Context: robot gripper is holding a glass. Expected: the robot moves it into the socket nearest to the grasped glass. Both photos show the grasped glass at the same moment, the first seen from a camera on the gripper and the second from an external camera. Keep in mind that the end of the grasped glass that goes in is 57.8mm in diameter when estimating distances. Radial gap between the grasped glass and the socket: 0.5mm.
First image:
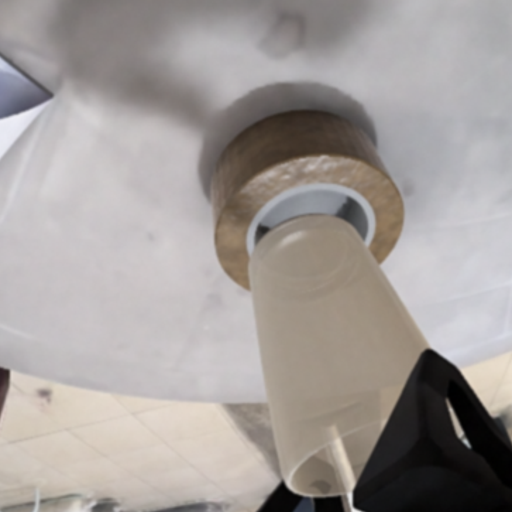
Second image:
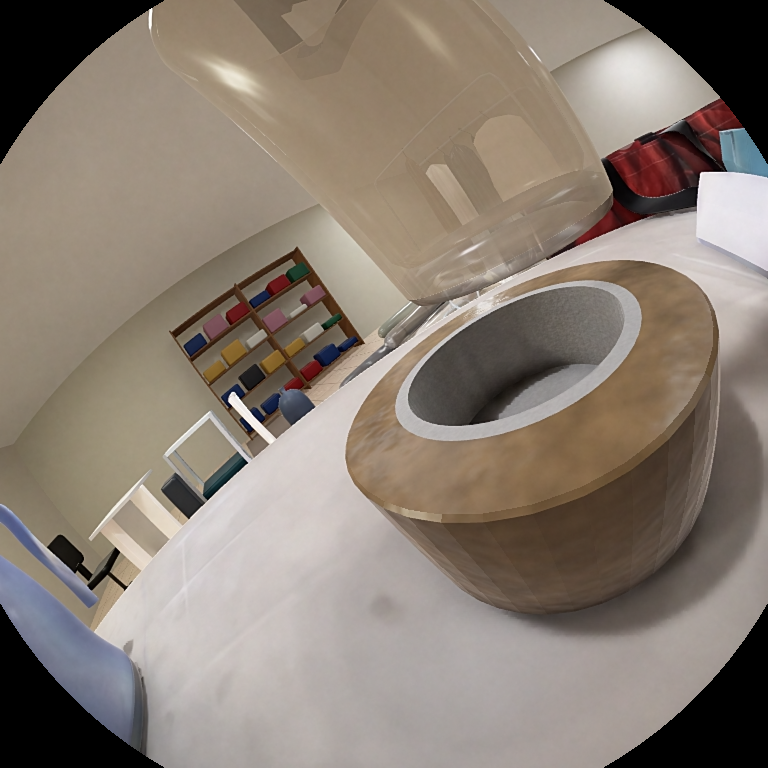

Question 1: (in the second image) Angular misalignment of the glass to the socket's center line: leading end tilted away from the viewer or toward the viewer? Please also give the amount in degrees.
away, 3 degrees
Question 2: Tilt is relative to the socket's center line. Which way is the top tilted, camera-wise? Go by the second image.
Toward the camera.
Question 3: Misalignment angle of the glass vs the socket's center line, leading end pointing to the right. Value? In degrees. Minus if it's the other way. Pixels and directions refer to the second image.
+2
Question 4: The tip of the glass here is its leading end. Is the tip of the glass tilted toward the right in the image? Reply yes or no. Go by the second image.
yes
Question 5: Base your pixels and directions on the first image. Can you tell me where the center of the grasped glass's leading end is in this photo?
(304,256)
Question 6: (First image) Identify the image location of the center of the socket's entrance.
(312,236)
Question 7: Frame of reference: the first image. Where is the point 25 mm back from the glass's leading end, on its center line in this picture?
(319,296)
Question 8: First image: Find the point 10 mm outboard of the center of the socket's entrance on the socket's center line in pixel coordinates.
(316,250)
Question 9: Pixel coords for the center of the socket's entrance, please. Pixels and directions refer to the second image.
(508,341)
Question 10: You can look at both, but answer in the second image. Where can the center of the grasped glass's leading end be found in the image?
(510,245)
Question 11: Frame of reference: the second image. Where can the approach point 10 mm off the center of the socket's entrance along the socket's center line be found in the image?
(491,306)
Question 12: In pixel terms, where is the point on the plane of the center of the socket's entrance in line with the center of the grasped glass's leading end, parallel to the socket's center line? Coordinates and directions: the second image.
(547,322)
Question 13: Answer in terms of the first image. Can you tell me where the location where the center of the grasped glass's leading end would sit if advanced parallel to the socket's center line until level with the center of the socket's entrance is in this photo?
(296,227)
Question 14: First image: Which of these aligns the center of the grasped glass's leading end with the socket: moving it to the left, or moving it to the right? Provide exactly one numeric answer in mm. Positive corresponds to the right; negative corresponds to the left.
+6
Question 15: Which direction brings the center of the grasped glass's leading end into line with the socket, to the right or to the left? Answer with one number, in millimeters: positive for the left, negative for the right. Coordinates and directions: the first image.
-6
